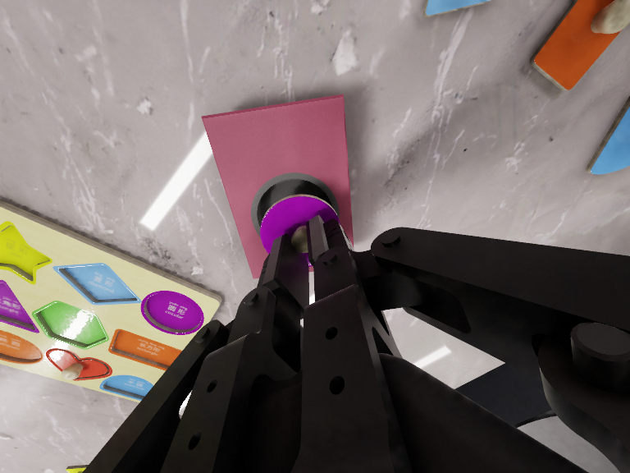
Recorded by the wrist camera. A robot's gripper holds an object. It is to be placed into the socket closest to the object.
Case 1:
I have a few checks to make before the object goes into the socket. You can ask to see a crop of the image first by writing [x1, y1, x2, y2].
[220, 130, 390, 300]
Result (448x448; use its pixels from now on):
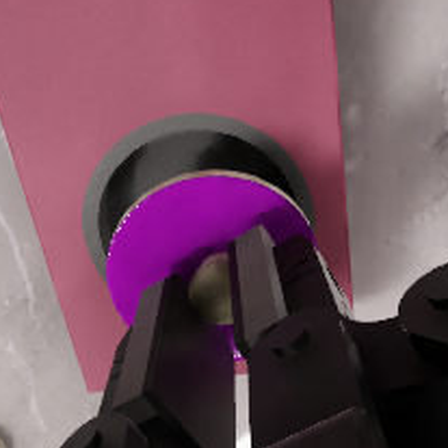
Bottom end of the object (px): [215, 269]
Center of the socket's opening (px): [199, 230]
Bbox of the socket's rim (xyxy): [98, 130, 299, 317]
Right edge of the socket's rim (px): [299, 241]
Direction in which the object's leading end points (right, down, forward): [-0.07, -0.50, 0.86]
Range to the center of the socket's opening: 13.2 cm
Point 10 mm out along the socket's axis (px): [197, 249]
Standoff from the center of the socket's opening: 10.4 mm
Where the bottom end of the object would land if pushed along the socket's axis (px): [216, 248]
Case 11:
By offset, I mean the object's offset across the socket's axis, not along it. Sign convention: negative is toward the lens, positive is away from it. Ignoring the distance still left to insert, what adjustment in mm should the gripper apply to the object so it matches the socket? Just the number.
-3.7
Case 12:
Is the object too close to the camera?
No.
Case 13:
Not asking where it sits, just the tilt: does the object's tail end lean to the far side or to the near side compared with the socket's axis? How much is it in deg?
Far side, 2°
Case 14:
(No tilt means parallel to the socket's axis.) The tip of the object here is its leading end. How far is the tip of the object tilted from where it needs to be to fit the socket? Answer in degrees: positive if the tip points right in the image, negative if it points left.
-3°
